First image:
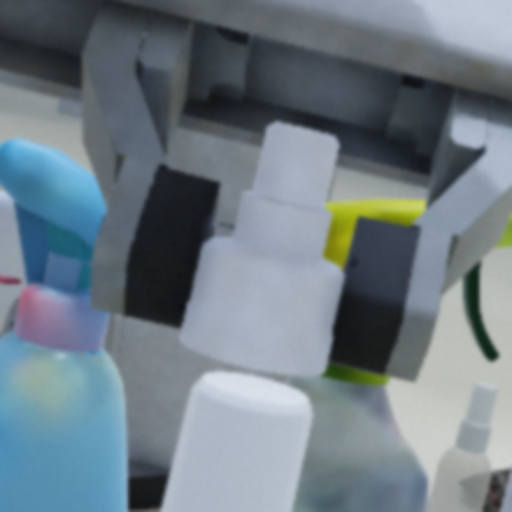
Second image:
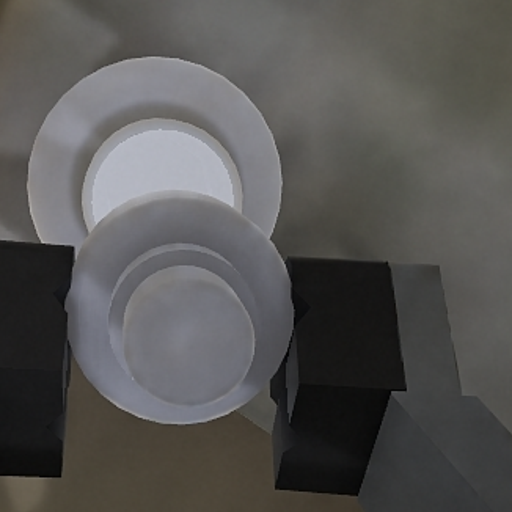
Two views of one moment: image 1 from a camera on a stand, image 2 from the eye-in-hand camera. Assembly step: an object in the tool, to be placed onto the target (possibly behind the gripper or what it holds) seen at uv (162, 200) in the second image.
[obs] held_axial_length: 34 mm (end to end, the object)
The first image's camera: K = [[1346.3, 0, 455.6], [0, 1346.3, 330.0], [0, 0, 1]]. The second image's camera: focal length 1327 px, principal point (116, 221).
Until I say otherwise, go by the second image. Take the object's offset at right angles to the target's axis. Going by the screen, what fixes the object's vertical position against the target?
Bring it higher
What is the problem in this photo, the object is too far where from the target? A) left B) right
B
